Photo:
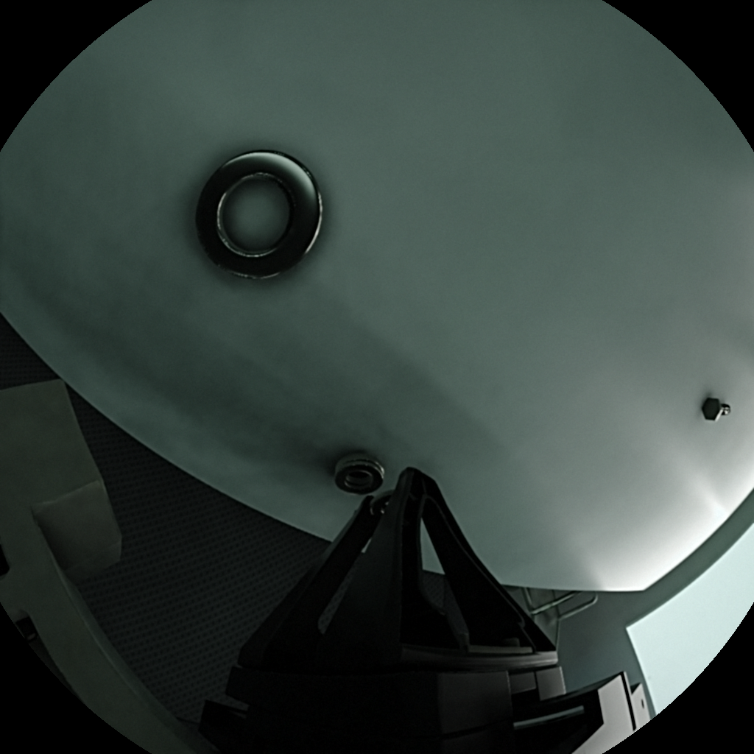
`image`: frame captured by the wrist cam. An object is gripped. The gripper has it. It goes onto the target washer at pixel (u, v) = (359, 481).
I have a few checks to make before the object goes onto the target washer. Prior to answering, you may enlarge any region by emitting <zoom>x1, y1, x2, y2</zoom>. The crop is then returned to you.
<zoom>280, 410, 500, 630</zoom>
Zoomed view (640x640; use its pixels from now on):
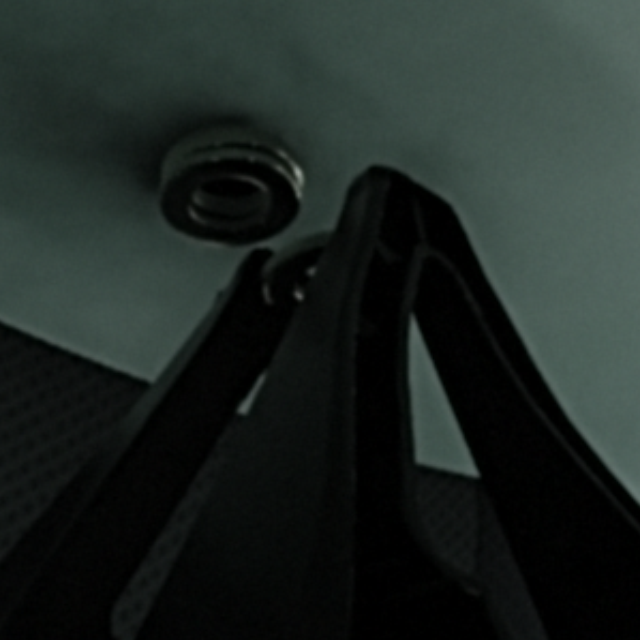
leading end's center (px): (337, 271)
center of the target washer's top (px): (230, 206)
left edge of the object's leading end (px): (259, 279)
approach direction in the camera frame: [-0.06, -0.50, 0.86]
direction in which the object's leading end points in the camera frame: [-0.09, -0.56, 0.82]
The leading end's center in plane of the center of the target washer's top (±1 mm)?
no
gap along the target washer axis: 13.2 mm
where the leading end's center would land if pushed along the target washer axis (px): (327, 193)
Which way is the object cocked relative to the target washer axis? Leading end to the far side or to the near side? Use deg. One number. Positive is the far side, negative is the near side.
-4
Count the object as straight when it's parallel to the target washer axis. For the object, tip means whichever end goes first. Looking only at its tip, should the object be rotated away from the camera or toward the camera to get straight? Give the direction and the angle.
Away from the camera, 4°
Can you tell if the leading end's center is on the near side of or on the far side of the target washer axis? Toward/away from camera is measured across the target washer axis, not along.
near side
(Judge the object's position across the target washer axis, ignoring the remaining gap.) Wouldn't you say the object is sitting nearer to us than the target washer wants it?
Yes
